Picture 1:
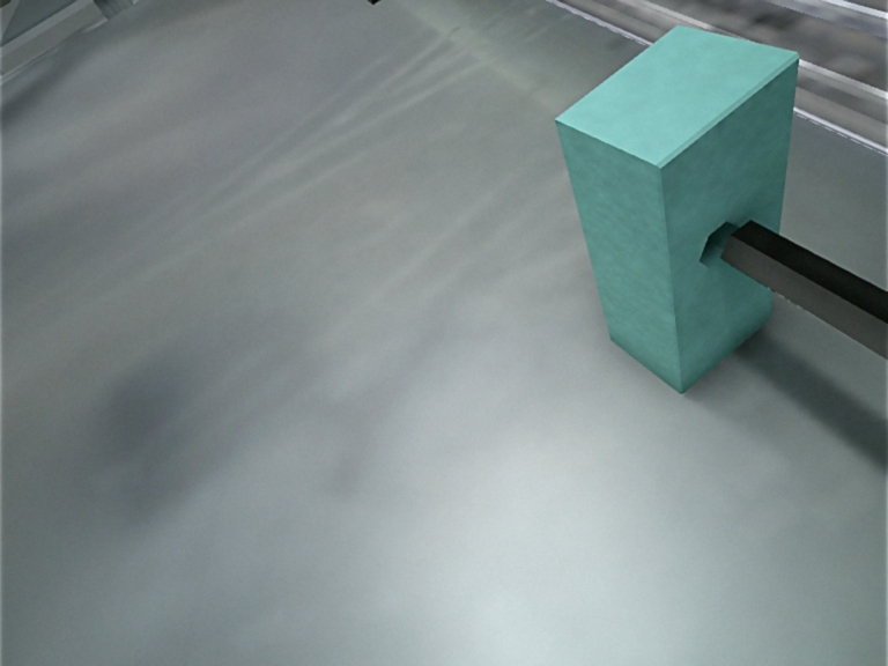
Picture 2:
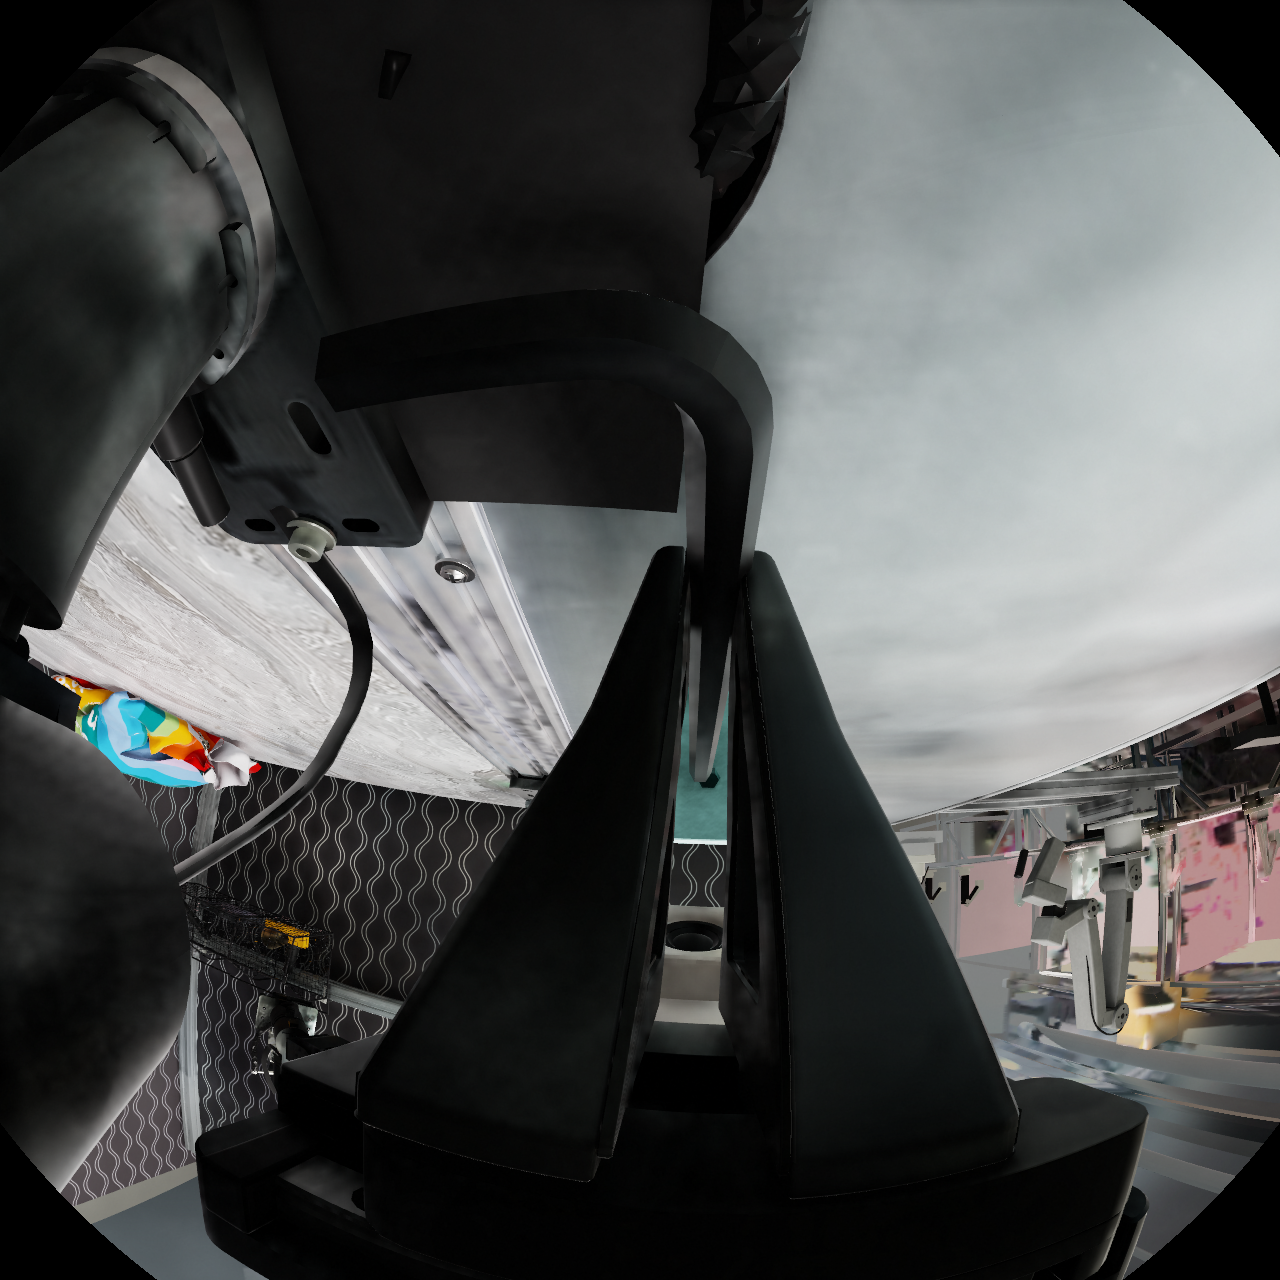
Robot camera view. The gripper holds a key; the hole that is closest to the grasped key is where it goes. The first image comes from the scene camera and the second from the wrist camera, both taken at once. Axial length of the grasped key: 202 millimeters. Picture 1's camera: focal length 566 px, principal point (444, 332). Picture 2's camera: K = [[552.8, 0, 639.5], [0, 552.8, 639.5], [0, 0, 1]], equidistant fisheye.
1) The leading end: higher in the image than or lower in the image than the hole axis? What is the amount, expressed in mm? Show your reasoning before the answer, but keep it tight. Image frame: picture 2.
Leading end at (700, 772), hole at (708, 777)
Gap along the axis ≈ 1.4 mm
Pushed straight in, it lands at (700, 773)
Its miss has a component of 4.8 px toward the top of the picture
Scale that way ≈ 2.37 px/mm
Offset = 4.8 / 2.37 = 2.0 mm
Final answer: higher, 2.0 mm

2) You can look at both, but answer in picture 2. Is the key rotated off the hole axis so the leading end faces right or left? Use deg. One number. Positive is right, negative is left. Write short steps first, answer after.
Leading end at (700, 772)
50 mm back along its center line: (702, 744)
If it were straight, that would be at (693, 743)
The difference has a component of 8.9 px right
At about 3.09 px/mm, that's 8.9 / 3.09 = 2.9 mm
Its tail end leans asin(2.9 / 50) = 3° that way, so its leading end points left
Final answer: -3

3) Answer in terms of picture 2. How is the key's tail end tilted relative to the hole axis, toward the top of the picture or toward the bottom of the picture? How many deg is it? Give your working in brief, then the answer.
Leading end at (700, 772)
50 mm back along its center line: (702, 744)
If it were straight, that would be at (693, 743)
The difference has a component of 2.3 px toward the bottom of the picture
At about 2.99 px/mm, that's 2.3 / 2.99 = 0.8 mm
Its tail end leans asin(0.8 / 50) = 1° that way, so its leading end points toward the top of the picture
Final answer: down, 1 degree

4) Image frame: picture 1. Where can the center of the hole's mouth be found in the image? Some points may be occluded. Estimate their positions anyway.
(719, 244)

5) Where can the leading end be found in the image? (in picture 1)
(740, 243)

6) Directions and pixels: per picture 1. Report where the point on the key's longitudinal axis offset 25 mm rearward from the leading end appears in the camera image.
(878, 321)

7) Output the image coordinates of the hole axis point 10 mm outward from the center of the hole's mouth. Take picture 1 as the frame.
(770, 270)

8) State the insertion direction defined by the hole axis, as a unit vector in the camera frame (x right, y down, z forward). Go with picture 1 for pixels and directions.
[-0.51, -0.54, 0.66]

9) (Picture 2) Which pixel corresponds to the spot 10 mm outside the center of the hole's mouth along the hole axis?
(707, 773)

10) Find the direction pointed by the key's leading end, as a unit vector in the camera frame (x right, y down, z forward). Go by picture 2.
[0.09, 0.41, 0.91]

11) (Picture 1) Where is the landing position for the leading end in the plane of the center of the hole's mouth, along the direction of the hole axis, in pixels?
(733, 239)

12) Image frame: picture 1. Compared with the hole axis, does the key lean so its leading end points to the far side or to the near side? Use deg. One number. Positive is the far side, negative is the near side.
2
